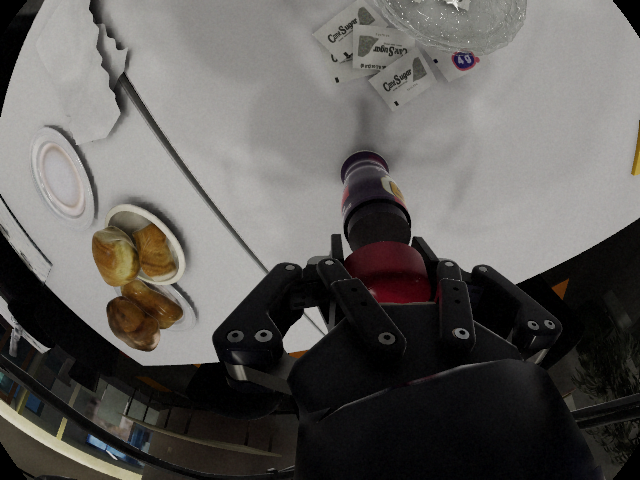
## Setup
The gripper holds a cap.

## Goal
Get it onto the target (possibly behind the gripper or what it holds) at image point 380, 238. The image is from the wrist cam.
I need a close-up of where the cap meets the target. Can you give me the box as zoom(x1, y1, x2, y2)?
zoom(320, 200, 450, 330)
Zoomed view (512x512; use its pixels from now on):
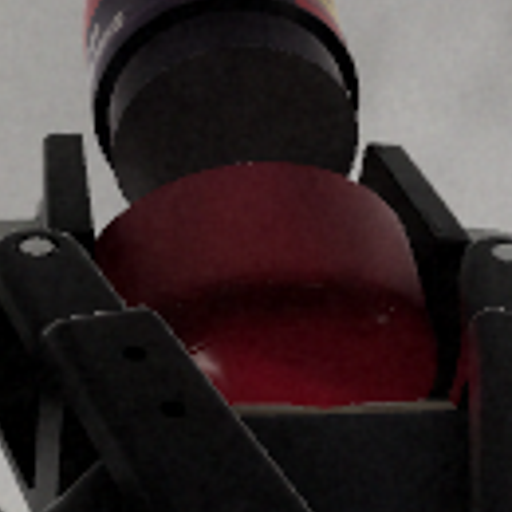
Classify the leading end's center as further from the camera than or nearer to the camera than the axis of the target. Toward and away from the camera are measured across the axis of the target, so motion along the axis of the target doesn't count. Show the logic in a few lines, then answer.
Leading end at (244, 289), target at (236, 152)
Gap along the axis ≈ 28.0 mm
Pushed straight on, it lands at (223, 171)
Its miss has a component of 15.3 px further from the camera
Scale that way ≈ 4.63 px/mm
Offset = 15.3 / 4.63 = 3.3 mm
So: Further
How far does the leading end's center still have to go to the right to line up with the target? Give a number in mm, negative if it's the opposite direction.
2.8
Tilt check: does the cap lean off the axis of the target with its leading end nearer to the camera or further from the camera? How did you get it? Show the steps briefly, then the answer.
If it were straight, the cap would be seen about 46° from end-on
It's seen about 49° from end-on
Its back end leans 49 - 46 = 3° further from the camera, so its leading end points nearer to the camera
So: Nearer
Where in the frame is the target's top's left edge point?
(113, 178)
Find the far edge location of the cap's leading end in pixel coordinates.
(263, 387)
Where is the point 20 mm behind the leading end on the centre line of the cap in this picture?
(262, 398)
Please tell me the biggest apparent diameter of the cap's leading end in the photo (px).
338 px
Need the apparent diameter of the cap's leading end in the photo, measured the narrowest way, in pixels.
225 px
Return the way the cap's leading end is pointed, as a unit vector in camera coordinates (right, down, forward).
[0.04, -0.65, 0.76]
